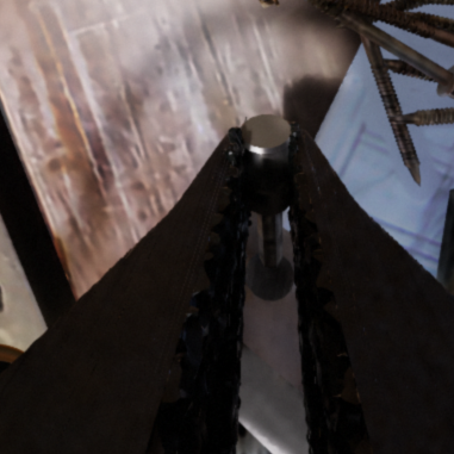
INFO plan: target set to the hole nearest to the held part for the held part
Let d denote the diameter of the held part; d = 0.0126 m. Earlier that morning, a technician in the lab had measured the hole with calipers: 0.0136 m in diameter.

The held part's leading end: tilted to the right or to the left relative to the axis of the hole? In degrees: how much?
7° right
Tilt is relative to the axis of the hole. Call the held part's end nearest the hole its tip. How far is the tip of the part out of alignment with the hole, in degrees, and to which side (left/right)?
7 degrees, right
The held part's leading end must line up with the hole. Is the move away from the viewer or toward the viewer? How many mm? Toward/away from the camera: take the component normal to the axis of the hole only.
3.3 mm toward
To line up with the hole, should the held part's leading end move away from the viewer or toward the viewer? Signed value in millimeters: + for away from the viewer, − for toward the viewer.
-3.3
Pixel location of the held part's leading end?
(271, 259)
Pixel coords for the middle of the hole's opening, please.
(269, 274)
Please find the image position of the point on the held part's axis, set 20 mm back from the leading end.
(269, 211)
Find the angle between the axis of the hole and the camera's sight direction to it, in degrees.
30
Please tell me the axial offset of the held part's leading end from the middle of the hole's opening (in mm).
1.7
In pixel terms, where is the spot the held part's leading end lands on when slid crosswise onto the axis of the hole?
(270, 271)
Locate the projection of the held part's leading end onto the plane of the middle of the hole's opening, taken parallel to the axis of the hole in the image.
(270, 262)
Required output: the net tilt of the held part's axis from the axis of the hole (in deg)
7
